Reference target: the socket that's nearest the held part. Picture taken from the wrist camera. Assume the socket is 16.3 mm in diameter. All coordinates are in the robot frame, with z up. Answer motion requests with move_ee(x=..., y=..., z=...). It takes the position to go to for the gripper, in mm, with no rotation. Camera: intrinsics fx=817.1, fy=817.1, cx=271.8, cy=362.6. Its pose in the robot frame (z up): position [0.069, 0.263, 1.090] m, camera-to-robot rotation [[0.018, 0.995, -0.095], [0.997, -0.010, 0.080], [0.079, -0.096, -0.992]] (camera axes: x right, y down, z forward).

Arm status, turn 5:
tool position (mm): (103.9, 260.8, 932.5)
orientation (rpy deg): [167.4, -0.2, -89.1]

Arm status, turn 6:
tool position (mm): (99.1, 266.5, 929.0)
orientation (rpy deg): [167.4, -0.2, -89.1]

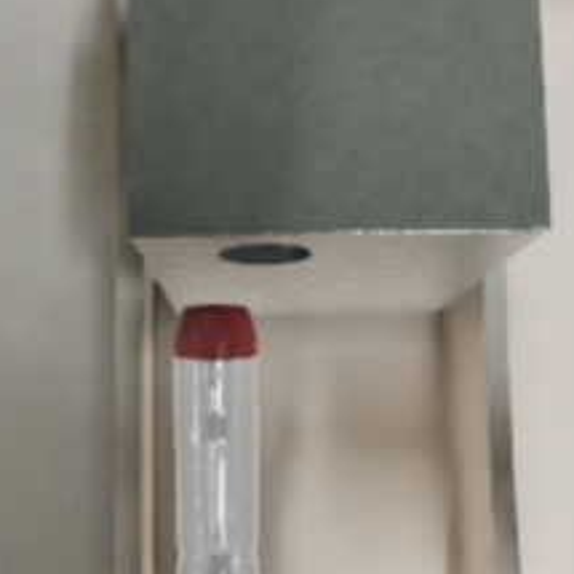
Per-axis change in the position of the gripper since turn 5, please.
(-4.8, 5.7, -3.5)
